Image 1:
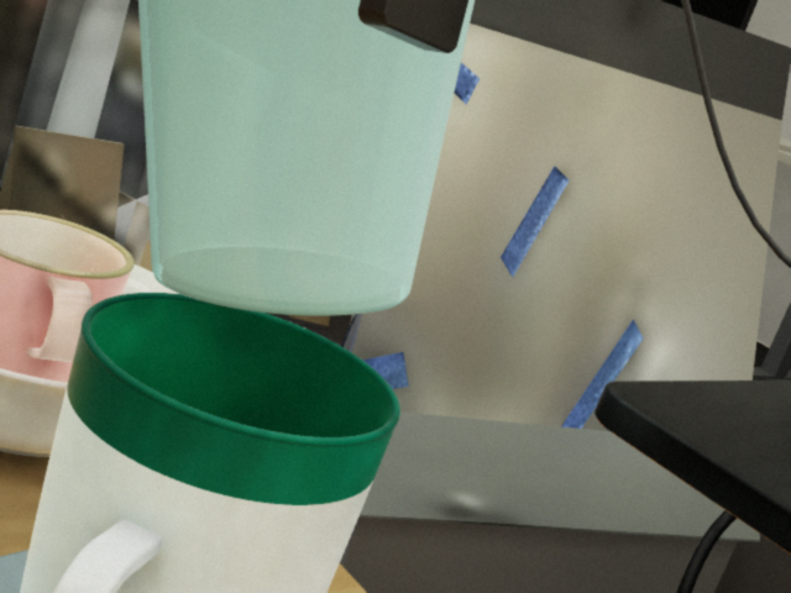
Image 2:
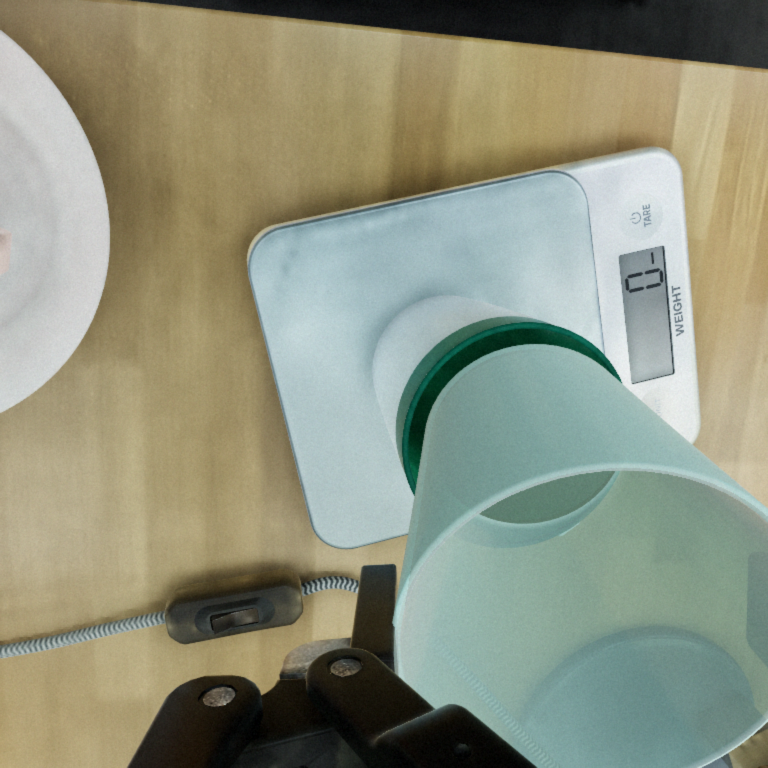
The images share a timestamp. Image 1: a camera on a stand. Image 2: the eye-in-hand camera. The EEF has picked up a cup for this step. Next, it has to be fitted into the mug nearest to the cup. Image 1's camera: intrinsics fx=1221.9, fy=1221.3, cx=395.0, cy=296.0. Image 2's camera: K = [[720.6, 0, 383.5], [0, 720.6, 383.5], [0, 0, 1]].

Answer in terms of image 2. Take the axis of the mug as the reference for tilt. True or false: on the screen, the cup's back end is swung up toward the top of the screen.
False
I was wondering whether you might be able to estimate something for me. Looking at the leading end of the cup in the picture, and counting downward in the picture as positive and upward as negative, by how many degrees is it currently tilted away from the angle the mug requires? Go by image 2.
-8°
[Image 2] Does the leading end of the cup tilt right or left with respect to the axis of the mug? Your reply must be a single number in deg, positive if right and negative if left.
11
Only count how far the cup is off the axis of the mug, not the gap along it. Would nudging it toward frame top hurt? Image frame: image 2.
Yes
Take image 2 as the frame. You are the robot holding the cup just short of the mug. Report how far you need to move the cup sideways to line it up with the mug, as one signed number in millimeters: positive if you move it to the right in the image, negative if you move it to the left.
+4.2 mm
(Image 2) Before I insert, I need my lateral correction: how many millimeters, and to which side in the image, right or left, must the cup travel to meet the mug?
4.2 mm, right
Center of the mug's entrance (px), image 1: (246, 359)
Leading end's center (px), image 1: (282, 284)
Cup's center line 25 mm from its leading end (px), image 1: (290, 176)
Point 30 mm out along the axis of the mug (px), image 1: (285, 238)
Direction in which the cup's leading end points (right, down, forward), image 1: [-0.10, 0.97, 0.23]
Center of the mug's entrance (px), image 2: (519, 440)
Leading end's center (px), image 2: (527, 438)
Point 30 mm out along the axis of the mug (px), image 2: (557, 476)
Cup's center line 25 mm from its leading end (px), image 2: (542, 483)
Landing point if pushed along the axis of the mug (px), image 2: (507, 420)
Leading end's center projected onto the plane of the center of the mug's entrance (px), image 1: (260, 352)
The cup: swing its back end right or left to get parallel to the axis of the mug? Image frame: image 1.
Right
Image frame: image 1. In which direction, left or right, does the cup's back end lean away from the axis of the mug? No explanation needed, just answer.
Left
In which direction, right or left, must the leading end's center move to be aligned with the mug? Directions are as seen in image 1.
Left
